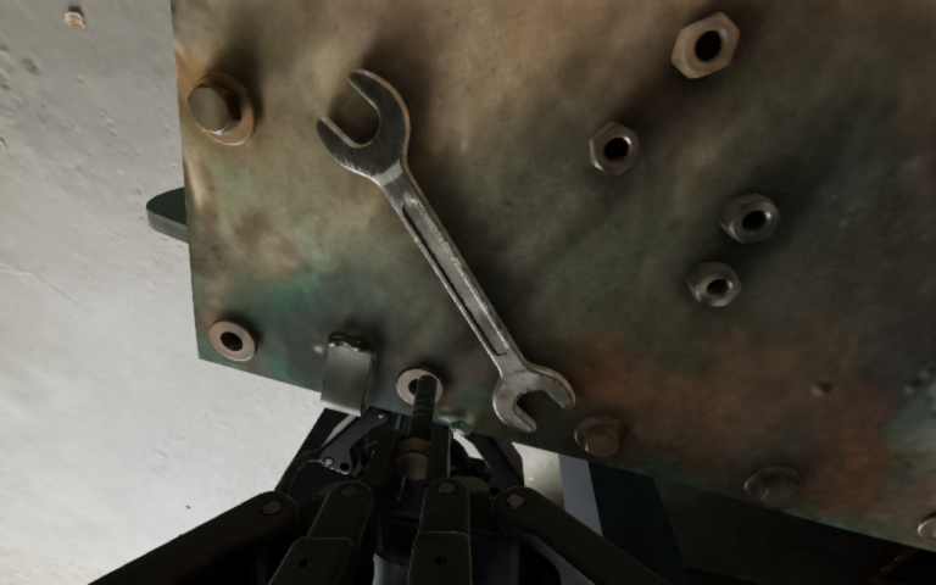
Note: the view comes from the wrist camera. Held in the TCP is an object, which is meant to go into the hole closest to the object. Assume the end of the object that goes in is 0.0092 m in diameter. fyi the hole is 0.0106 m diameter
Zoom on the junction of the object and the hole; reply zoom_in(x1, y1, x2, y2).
zoom_in(350, 330, 480, 460)
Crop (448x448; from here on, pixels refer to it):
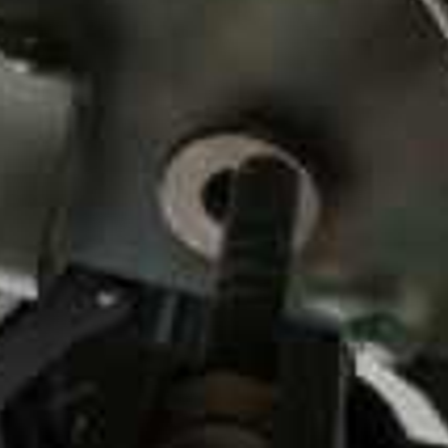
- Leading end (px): (268, 177)
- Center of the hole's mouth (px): (240, 200)
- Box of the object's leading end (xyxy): [234, 151, 301, 203]
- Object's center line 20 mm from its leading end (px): (250, 286)
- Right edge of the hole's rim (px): (279, 212)
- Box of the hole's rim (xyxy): [201, 168, 279, 232]
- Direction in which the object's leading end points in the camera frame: [0.02, -0.46, 0.89]
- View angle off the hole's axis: 42°
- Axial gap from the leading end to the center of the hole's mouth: 0.0027 m
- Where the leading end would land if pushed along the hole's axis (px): (272, 164)
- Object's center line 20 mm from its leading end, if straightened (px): (235, 283)
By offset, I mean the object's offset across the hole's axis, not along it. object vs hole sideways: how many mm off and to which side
2.6 mm, right
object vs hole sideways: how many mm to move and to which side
2.6 mm, left
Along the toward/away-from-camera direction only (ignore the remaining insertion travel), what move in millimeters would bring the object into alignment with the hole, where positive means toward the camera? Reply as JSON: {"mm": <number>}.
{"mm": -7.7}
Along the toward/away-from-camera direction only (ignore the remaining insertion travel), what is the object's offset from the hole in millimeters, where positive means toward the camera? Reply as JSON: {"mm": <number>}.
{"mm": 7.7}
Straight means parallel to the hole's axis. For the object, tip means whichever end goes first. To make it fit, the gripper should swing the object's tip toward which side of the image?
Right
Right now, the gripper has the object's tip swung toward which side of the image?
Left
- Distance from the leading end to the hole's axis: 0.0081 m
